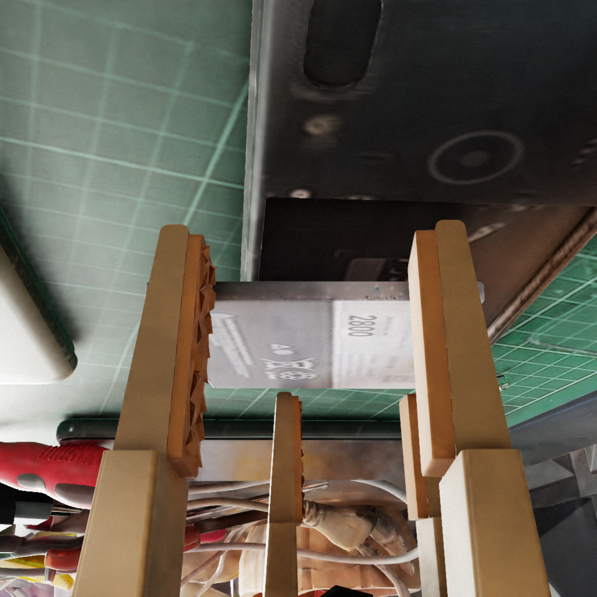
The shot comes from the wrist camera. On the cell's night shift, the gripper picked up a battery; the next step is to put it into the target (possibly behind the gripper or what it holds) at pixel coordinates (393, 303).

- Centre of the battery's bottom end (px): (316, 339)
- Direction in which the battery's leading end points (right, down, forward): [0.02, -0.95, 0.33]
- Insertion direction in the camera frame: [-0.03, -0.90, 0.44]
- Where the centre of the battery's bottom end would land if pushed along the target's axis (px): (314, 313)
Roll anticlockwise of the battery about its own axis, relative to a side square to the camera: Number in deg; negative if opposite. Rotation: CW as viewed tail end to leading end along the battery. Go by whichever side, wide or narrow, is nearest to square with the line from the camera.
+1
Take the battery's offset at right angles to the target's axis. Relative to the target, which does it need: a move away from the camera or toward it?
toward
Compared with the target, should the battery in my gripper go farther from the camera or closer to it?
It should go closer to the camera.
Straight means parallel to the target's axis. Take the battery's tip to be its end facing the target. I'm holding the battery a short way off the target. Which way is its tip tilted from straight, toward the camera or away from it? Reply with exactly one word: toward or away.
toward
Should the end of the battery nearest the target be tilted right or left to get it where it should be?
left
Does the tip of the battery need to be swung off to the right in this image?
No.
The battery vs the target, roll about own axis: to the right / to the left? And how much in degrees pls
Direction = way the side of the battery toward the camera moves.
Left, 8 degrees
